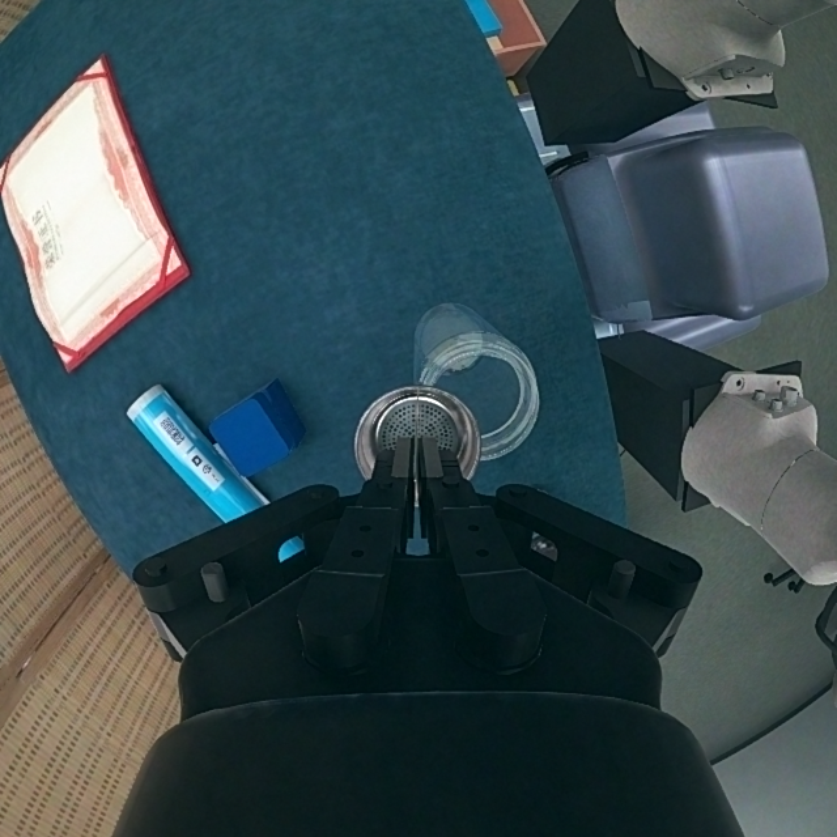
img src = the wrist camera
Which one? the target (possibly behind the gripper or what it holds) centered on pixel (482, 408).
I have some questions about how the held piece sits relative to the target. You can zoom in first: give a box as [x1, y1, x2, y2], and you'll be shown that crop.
[270, 240, 670, 640]
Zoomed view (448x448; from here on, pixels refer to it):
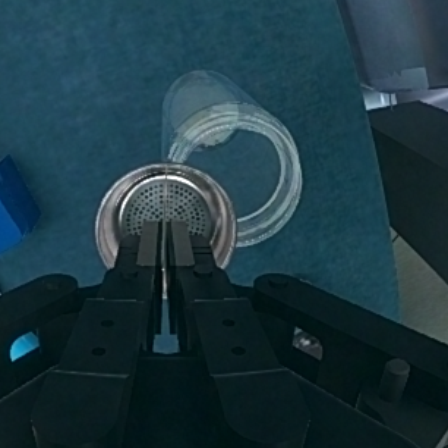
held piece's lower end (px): (165, 222)
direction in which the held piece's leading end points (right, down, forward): [-0.02, -0.22, 0.97]
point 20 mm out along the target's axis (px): (246, 205)
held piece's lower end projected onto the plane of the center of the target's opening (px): (165, 200)
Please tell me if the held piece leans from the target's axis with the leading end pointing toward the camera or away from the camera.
away
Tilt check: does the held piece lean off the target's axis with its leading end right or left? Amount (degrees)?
2° left
